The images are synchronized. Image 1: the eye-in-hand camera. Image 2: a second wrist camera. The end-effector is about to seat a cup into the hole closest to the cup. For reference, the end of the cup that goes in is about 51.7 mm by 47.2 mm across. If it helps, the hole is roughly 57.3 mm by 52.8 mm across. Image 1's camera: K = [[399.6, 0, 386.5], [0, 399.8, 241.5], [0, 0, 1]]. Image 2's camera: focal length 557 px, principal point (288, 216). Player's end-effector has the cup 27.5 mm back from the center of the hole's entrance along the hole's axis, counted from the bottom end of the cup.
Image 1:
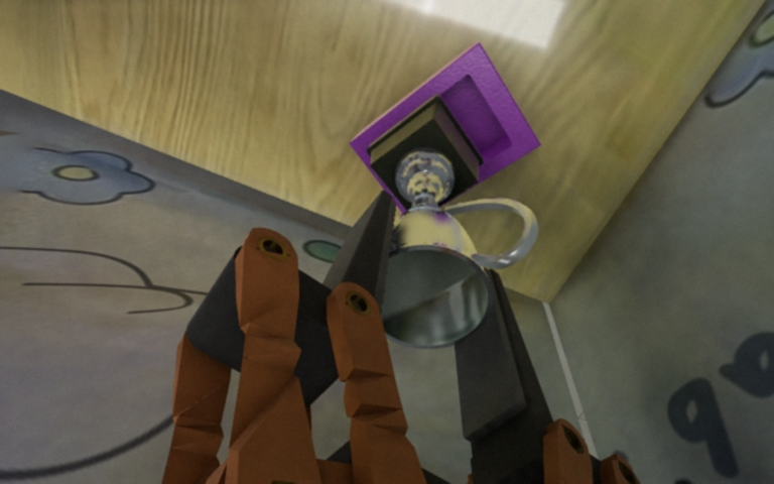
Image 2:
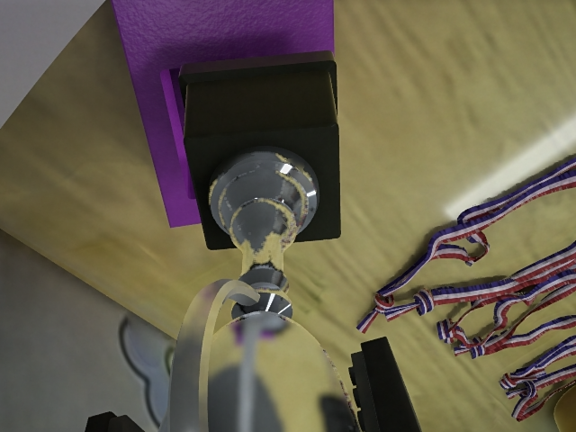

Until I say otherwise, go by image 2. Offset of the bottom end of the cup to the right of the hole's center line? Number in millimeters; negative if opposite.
7.8
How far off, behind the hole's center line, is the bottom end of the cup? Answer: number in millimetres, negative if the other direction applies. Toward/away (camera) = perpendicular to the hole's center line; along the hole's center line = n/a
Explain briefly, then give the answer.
Image 2: leading end at (264, 130), hole at (242, 131)
Image 1: leading end at (424, 152), hole at (452, 136)
Let g be the gap along the axis, d the offset away from image 2's camera, and s the offset to the right in image 2
s ≈ 7.8 mm
In image 2 it looks 1.0 mm out along the axis: 0.49 g + 0.87 d - 0.03 s = 1.0
In image 1 it looks 9.4 mm out along the axis: 0.22 g - 0.64 d - 0.74 s = 9.4
Solving: g = 27.7 mm, d = -14.2 mm
=> -14.2
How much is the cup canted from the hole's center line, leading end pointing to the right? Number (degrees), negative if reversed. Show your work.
Leading end at (264, 130)
50 mm back along its center line: (269, 226)
If it were straight, that would be at (287, 223)
The difference has a component of 17.9 px to the left
At about 3.79 px/mm, that's 17.9 / 3.79 = 4.7 mm
Its rear end leans asin(4.7 / 50) = 5° that way, so its leading end points to the right
=> 5
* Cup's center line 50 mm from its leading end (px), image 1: (423, 185)
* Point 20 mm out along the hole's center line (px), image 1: (452, 144)
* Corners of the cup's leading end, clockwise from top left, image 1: (366, 146), (438, 91), (483, 158), (413, 204)
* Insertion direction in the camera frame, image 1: [0.16, -0.46, 0.88]
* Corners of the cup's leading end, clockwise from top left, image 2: (179, 64), (333, 49), (336, 186), (207, 198)
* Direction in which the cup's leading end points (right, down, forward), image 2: [-0.06, -0.63, 0.78]
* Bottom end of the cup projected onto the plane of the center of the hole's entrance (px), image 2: (256, 94)
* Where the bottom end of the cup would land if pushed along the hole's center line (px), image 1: (428, 141)
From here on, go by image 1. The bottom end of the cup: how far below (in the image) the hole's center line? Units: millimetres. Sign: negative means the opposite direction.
3.6
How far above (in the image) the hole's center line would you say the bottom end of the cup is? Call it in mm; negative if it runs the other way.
-3.6
